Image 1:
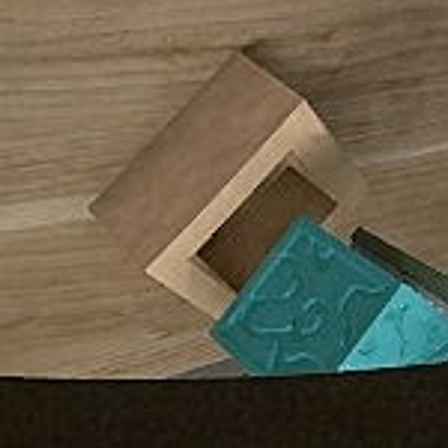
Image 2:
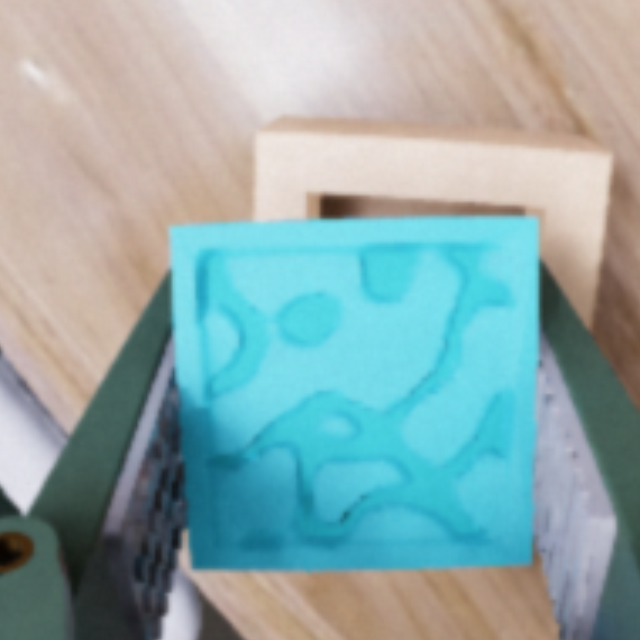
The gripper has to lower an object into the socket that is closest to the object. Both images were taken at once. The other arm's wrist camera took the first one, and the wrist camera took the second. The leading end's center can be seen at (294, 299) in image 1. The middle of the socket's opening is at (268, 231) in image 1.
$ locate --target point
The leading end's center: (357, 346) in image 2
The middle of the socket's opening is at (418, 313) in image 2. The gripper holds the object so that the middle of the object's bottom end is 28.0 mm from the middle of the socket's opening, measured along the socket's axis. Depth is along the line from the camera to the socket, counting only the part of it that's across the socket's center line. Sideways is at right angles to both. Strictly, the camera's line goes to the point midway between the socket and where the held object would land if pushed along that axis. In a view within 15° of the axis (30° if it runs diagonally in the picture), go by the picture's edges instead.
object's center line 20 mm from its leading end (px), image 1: (330, 328)
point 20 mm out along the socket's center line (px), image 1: (304, 262)
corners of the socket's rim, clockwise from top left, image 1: (291, 147), (339, 204), (247, 304), (187, 260)
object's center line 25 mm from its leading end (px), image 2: (357, 369)
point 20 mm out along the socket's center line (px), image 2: (418, 344)
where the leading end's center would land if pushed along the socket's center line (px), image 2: (365, 302)
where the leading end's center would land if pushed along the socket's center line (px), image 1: (244, 254)
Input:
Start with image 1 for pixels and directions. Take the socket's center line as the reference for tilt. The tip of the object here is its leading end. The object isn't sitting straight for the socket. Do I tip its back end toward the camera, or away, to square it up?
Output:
Away
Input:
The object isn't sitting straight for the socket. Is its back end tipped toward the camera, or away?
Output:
Toward
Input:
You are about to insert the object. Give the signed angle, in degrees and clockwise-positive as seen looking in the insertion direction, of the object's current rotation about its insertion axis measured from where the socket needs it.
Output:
-4°
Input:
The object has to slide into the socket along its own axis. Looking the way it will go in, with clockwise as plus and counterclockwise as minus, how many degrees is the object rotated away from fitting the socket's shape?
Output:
-4°
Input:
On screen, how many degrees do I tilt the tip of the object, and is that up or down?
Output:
3°, up
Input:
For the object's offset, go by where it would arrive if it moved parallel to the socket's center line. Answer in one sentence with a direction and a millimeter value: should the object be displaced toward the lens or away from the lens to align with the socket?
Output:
It should be displaced 2 mm away from the lens.
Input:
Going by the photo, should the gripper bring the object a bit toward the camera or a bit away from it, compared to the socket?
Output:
A bit away from the camera, 2 mm.
